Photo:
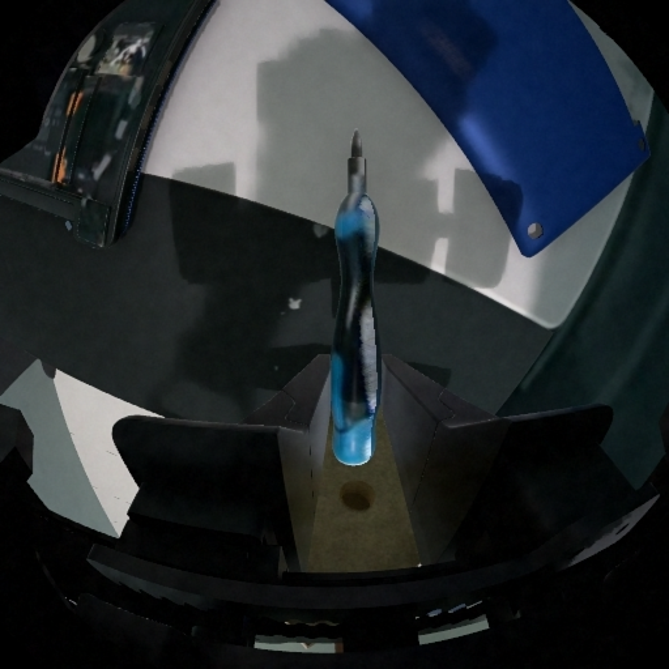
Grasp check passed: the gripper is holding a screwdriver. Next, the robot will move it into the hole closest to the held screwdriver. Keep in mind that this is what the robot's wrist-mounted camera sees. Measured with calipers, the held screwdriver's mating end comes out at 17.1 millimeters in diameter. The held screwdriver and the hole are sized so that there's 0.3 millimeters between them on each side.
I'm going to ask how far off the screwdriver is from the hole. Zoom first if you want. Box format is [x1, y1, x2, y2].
[190, 280, 490, 580]
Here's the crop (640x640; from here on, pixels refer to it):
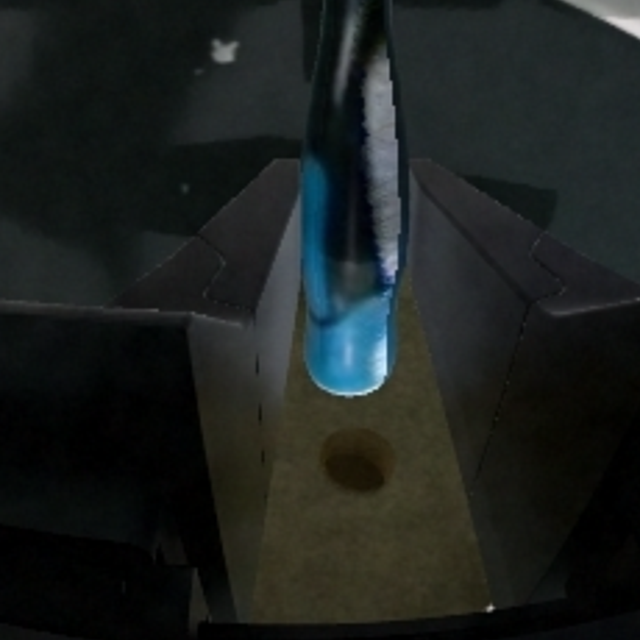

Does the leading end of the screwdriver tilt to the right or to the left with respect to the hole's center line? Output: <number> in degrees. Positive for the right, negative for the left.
+10

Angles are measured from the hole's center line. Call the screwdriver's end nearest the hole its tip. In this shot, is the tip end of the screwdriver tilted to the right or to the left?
It's tilted to the right.

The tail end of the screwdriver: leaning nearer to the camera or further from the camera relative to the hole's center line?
further

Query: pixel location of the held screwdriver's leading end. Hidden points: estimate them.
[349, 377]

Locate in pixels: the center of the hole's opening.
[358, 458]

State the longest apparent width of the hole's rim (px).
79

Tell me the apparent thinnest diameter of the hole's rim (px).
64

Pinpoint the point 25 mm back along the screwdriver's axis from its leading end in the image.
[353, 265]

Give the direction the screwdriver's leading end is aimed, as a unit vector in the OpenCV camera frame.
[0.00, 0.96, 0.28]

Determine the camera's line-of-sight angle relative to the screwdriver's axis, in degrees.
51

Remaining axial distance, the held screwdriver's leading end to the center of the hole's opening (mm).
31 mm

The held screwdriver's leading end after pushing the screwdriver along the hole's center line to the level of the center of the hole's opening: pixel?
[327, 456]

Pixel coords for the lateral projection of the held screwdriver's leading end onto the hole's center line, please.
[384, 380]
